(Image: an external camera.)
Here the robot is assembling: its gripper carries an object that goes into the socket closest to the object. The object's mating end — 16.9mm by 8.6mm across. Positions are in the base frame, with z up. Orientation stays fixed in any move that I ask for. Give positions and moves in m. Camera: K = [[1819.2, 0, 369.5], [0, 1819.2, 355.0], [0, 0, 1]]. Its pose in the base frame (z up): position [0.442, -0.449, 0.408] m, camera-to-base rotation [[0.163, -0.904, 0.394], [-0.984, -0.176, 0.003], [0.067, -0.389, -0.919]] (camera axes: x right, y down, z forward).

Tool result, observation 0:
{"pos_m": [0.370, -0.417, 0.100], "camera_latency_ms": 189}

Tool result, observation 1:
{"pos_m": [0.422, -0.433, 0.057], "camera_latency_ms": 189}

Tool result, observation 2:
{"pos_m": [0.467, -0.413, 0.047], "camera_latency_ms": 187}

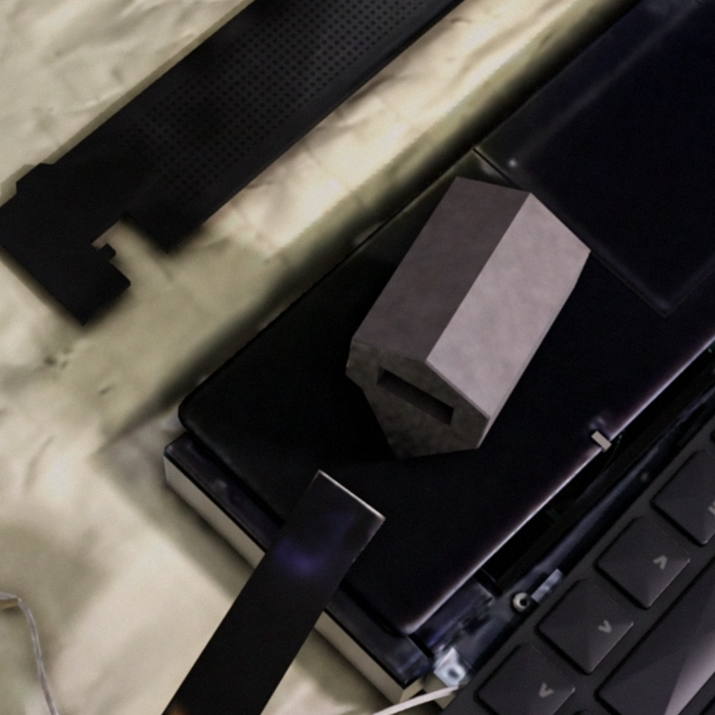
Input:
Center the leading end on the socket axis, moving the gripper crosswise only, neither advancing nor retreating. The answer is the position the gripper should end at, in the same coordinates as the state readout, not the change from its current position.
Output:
[0.467, -0.413, 0.047]

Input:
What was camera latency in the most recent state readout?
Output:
187 ms
